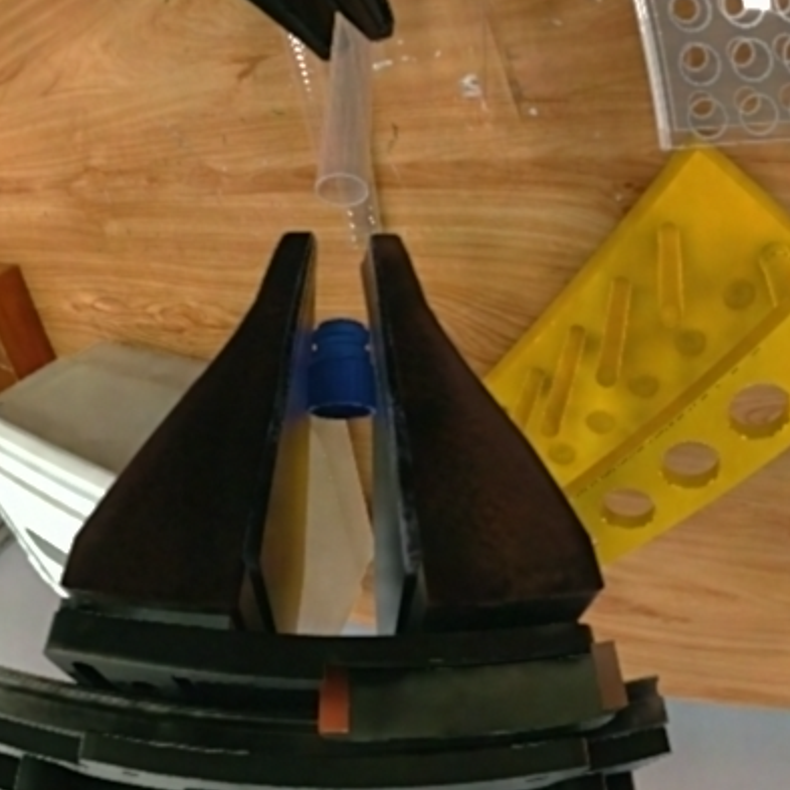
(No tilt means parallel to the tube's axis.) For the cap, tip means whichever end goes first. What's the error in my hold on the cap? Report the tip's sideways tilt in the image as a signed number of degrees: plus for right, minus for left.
-3.9°
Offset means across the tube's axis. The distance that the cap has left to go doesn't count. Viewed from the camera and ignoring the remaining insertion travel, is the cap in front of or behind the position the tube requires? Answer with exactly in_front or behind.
in_front
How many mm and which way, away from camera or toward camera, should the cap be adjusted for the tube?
4.5 mm away from the camera.
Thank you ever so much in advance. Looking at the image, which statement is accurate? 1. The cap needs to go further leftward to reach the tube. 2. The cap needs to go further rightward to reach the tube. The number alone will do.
1
